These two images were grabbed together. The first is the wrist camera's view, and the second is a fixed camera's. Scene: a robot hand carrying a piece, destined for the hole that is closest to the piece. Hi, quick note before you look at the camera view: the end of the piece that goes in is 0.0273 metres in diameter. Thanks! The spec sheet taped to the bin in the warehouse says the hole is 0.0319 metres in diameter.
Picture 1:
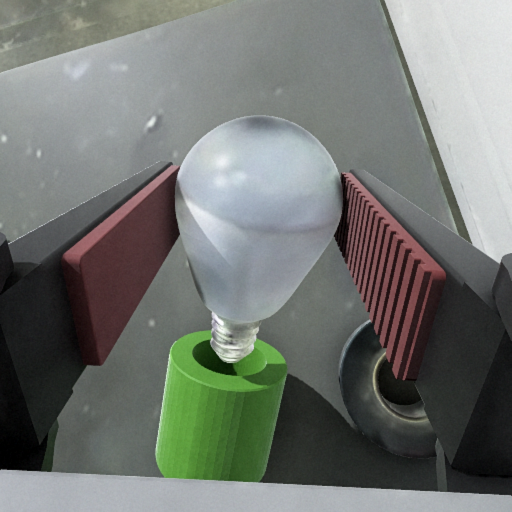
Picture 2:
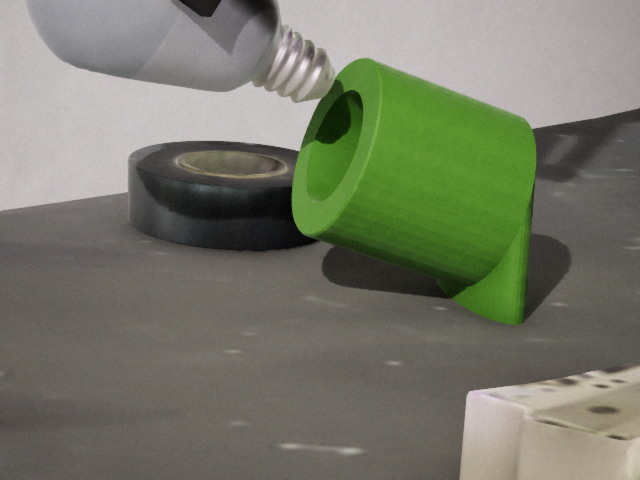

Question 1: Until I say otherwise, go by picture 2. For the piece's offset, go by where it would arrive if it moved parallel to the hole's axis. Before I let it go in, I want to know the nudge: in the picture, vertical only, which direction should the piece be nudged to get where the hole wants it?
Down
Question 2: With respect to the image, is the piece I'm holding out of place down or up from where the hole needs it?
up
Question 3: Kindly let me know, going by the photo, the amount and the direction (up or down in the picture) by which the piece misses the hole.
Up, 14.4 mm
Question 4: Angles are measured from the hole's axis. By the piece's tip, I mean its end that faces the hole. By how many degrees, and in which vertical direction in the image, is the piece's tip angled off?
7.7° down
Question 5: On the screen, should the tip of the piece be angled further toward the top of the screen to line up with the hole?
Yes
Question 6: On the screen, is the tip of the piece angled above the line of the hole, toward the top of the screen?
No
